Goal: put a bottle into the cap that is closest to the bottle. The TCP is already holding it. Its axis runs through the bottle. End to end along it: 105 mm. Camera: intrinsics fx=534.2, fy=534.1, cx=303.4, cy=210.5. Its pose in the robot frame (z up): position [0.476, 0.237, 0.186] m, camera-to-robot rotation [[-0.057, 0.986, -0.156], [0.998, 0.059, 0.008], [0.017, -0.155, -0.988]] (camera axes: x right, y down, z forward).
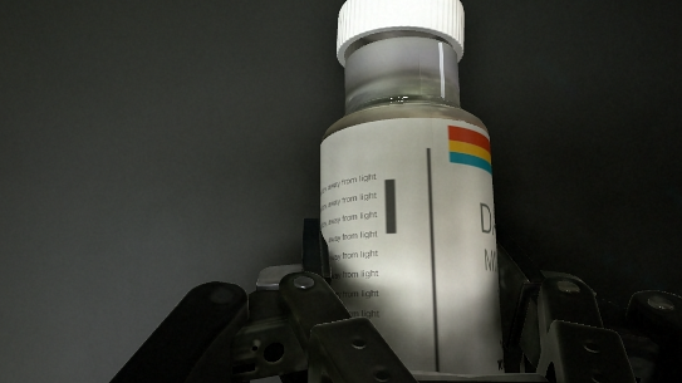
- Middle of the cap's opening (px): [398, 56]
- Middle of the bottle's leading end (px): [400, 64]
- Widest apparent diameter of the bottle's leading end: 113 px
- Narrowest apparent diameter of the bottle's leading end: 49 px
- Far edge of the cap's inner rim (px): [398, 79]
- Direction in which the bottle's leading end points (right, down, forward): [0.00, -0.98, 0.18]
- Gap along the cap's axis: 3 mm
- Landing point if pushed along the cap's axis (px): [400, 54]
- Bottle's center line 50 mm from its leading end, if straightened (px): [395, 221]

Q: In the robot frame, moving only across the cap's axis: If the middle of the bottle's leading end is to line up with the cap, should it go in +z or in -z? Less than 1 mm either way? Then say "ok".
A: -z

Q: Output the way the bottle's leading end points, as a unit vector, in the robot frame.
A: [-1.00, -0.05, -0.03]

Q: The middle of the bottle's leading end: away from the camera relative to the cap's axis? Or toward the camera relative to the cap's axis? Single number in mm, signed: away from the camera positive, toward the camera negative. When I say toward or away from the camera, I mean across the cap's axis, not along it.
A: -2

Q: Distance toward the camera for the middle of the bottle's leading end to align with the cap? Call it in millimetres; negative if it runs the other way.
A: -2

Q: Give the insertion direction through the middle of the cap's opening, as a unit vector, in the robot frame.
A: [-1.00, 0.00, 0.00]

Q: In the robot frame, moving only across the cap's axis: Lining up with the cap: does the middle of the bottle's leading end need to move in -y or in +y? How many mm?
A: 0 mm

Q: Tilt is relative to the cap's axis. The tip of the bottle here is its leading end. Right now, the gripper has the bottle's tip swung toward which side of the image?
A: Left

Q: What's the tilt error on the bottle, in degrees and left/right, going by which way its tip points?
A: 3° left
